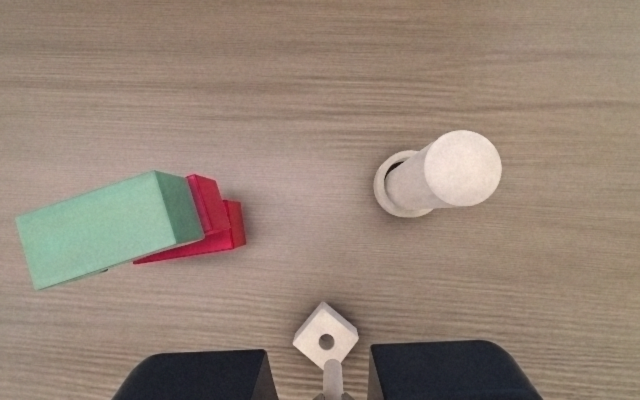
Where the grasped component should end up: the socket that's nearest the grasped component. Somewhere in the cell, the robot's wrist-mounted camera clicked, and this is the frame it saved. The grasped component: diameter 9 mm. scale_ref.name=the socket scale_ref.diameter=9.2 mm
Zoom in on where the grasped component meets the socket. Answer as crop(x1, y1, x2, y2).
crop(290, 290, 400, 400)
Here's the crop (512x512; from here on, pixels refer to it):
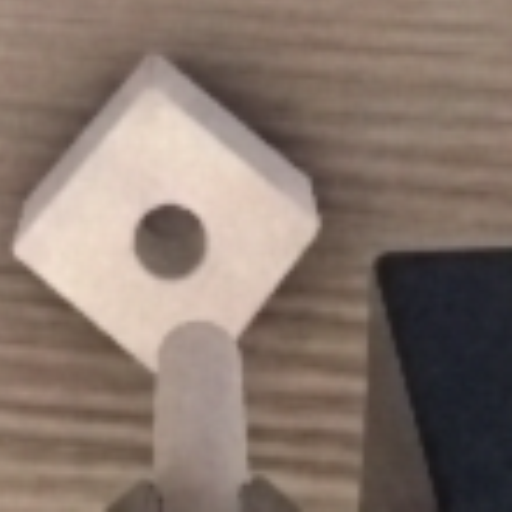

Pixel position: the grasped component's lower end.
[198, 357]

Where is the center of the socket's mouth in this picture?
[170, 243]

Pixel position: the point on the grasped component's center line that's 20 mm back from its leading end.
[201, 490]

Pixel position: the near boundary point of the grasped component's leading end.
[198, 318]

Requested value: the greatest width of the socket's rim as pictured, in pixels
75 px

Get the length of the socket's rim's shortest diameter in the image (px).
72 px

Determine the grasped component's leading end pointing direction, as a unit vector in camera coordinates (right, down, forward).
[0.02, -0.11, 0.99]

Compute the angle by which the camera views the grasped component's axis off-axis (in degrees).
33.8°

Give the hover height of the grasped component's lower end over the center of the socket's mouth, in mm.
32.9 mm

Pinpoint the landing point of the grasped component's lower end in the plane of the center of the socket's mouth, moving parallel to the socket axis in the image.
[196, 236]

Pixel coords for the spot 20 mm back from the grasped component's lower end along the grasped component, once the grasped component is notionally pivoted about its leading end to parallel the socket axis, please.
[200, 458]

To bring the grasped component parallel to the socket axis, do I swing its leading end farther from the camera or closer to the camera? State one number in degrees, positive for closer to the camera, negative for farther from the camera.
-8.8

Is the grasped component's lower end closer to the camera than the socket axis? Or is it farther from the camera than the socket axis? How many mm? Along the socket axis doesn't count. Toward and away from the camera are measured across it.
Closer, 0.9 mm
